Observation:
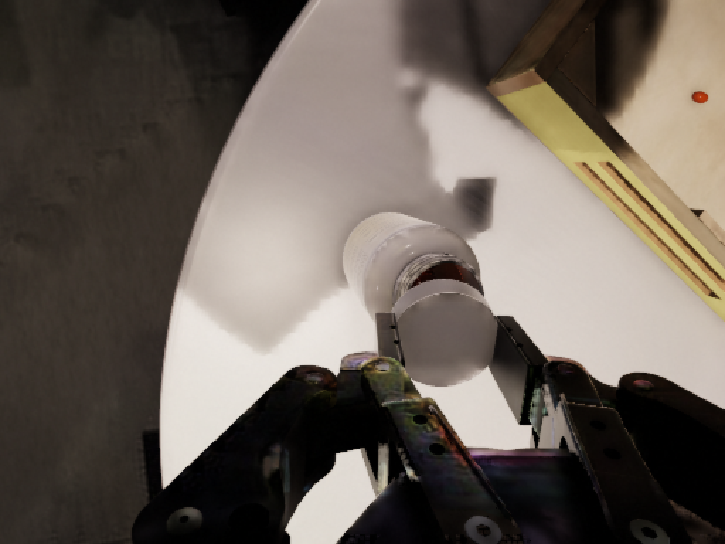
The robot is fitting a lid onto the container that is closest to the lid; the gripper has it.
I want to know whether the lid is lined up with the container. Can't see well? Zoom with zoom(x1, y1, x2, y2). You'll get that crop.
zoom(370, 210, 560, 400)
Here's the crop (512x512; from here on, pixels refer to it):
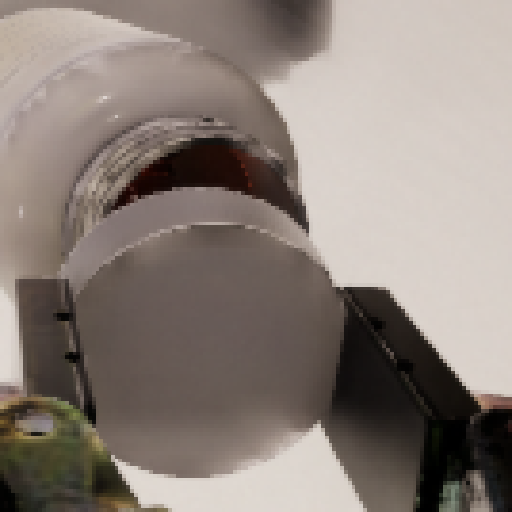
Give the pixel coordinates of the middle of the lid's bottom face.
(189, 315)
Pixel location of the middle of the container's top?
(201, 251)
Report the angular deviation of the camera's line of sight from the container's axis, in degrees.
27 degrees
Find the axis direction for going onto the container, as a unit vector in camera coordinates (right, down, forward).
[-0.19, -0.22, 0.96]
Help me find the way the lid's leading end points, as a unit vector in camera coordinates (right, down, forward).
[-0.01, -0.39, 0.92]
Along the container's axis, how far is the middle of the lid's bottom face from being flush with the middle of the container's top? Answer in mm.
10.3 mm
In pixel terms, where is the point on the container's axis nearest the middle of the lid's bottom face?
(228, 271)
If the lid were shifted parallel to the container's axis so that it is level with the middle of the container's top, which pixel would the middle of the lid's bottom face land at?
(164, 292)
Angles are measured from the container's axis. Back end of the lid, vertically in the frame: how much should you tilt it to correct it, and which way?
10°, up
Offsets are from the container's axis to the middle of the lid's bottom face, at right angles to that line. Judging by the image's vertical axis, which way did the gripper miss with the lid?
Down
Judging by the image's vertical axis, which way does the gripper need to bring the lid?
Up
